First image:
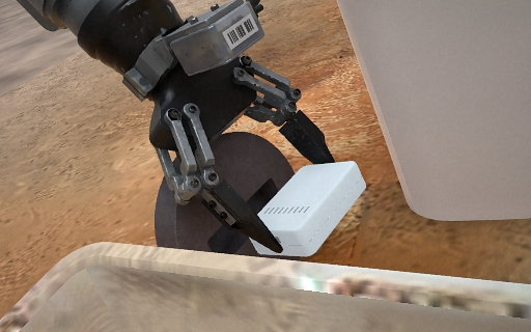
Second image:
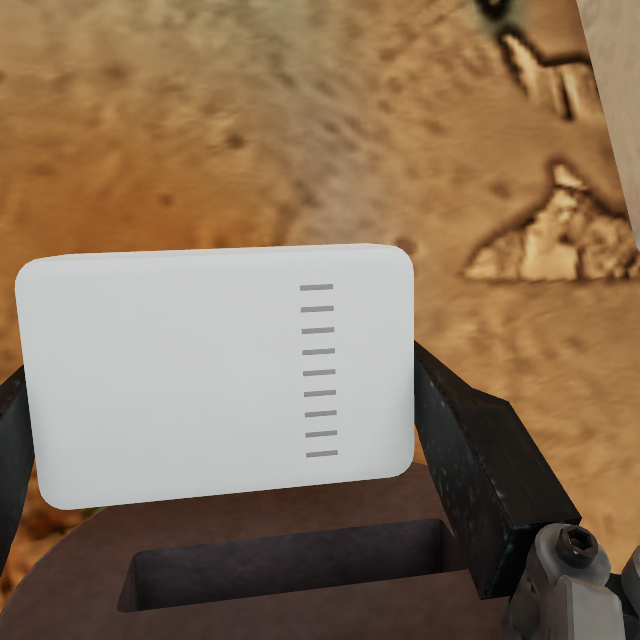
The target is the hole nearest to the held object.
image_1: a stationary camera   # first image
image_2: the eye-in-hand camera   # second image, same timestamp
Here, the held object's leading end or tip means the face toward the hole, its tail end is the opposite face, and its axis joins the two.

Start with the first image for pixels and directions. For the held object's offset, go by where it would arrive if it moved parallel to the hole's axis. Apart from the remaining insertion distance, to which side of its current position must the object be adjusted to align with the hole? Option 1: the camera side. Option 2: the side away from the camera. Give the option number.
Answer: 1
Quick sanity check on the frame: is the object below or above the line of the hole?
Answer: Above
